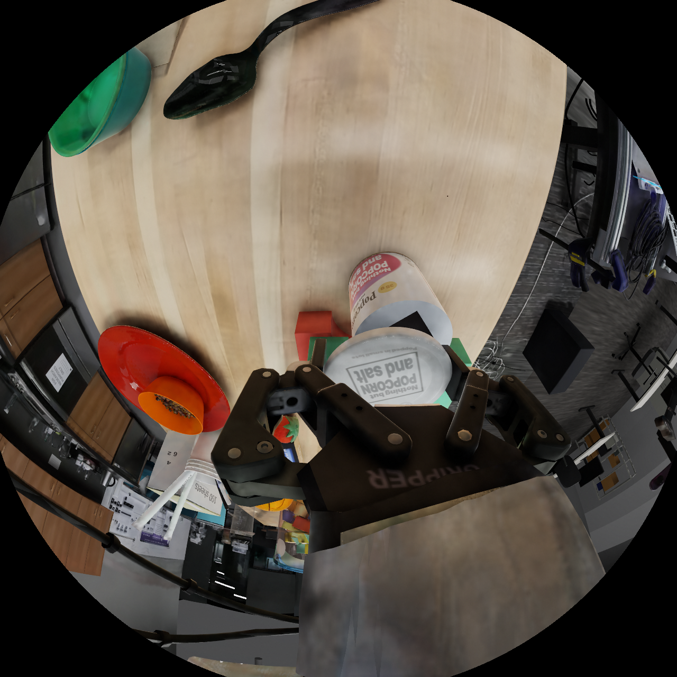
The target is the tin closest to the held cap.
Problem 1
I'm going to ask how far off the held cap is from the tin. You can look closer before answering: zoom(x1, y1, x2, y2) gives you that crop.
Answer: zoom(240, 240, 480, 480)
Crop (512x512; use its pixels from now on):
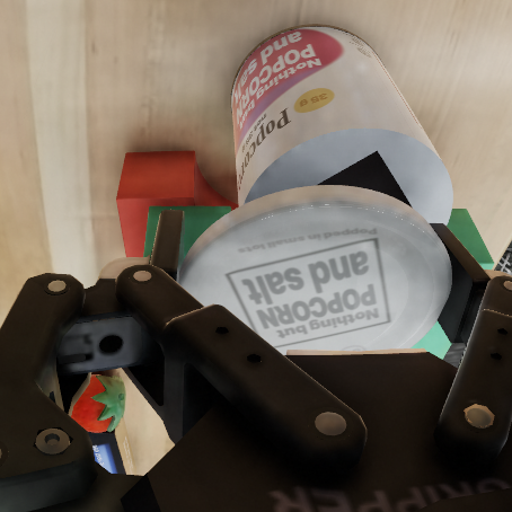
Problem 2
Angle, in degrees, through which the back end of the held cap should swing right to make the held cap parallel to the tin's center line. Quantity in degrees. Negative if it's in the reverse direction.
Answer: 1
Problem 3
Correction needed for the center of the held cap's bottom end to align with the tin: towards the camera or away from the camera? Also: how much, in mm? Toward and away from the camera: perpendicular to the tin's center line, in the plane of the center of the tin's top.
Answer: Away, 6 mm
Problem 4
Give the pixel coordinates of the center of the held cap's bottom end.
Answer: x=313, y=292
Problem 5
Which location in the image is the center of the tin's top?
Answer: x=350, y=222
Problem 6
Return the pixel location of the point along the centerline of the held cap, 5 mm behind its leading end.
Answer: x=315, y=305
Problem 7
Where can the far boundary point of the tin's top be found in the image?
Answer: x=363, y=290
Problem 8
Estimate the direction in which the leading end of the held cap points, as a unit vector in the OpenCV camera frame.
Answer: [0.02, -0.64, 0.77]
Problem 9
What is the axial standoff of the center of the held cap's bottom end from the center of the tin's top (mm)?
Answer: 31 mm
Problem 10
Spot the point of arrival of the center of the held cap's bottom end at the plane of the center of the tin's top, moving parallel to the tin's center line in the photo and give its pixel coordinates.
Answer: x=299, y=221
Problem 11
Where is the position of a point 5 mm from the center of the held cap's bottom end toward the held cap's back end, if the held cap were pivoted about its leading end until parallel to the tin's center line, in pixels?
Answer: x=315, y=306
